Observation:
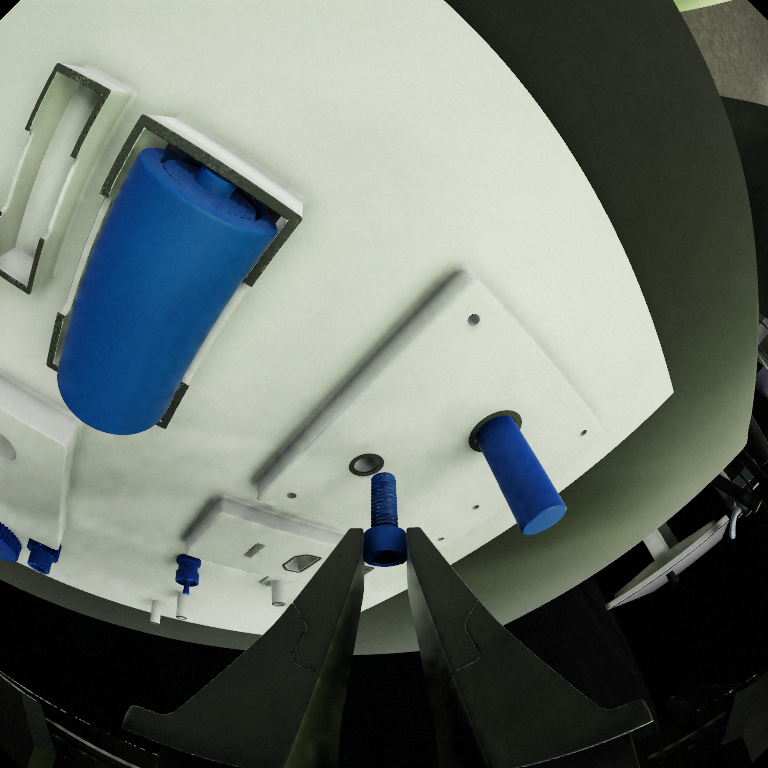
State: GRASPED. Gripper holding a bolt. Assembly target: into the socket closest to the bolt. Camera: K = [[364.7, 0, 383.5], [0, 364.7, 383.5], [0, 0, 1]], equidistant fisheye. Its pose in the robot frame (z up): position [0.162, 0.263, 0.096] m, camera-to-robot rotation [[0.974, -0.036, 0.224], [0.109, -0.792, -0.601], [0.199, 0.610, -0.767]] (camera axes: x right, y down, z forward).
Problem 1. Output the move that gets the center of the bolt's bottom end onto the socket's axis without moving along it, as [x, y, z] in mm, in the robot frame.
[-3.3, -5.8, 0.0]
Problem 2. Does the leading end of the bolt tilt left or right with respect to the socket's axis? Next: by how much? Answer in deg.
Right, 10°
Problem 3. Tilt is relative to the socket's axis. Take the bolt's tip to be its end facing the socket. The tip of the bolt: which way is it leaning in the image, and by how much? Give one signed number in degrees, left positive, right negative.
-10°
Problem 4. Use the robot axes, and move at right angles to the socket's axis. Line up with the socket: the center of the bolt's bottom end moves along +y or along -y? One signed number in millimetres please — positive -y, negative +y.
5.8
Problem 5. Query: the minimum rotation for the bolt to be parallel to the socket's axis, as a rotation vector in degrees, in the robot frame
[-2, 10, 0]
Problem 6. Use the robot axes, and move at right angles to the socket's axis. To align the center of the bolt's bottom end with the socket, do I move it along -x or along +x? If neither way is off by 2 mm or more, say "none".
-x
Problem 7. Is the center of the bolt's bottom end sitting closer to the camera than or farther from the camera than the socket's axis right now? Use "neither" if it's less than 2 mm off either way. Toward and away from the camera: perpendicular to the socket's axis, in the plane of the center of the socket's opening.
Closer
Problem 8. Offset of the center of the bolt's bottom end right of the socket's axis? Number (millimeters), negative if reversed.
4.5
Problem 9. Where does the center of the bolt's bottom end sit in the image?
(383, 479)
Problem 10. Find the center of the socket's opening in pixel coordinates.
(366, 465)
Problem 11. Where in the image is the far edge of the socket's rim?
(368, 472)
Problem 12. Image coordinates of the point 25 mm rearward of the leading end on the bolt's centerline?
(385, 548)
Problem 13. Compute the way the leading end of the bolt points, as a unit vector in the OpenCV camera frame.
[-0.02, -0.63, 0.78]
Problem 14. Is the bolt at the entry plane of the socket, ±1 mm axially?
No
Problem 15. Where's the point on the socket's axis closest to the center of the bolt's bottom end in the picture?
(372, 490)
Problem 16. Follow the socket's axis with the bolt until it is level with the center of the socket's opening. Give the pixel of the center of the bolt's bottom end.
(377, 453)
